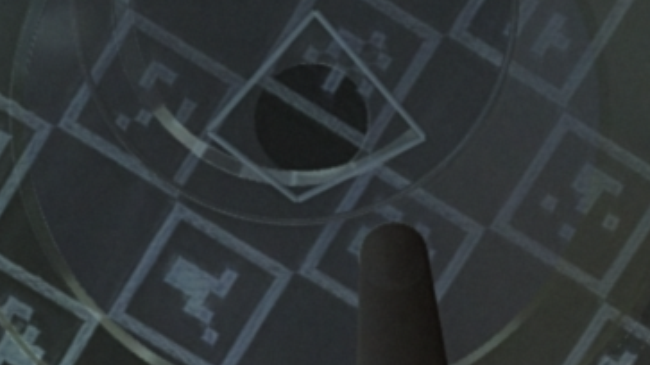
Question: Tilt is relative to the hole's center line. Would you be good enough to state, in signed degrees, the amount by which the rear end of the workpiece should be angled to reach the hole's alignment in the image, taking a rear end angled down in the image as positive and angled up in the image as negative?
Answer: +4°
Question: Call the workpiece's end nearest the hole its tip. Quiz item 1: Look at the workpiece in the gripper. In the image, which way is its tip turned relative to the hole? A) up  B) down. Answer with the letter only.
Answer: B
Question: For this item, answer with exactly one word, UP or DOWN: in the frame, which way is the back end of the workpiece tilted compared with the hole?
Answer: UP
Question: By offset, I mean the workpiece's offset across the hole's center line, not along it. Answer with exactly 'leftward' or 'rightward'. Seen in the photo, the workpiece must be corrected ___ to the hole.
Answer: leftward
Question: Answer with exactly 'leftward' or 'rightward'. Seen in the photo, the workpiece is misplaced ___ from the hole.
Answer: rightward
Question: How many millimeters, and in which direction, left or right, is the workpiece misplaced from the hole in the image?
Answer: 6.2 mm, right
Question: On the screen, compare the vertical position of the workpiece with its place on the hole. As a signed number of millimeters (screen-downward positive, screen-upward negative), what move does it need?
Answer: -7.4 mm
